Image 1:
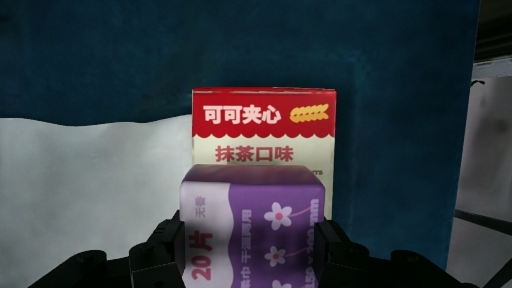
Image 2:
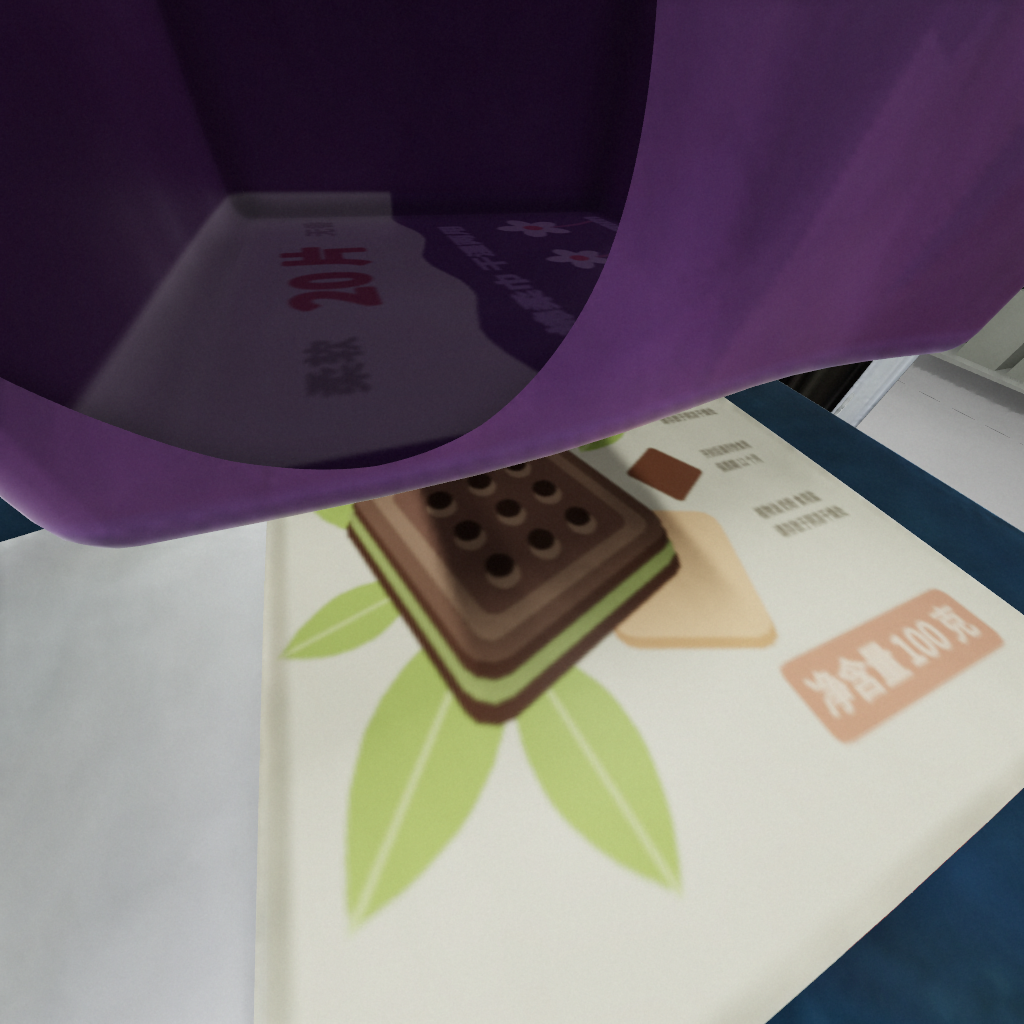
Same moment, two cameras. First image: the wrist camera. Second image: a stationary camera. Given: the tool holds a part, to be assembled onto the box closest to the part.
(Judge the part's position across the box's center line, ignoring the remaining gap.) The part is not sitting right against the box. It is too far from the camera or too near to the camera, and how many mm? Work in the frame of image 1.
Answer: Too far from the camera, by 5 mm.
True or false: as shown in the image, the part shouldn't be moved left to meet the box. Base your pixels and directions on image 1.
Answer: True
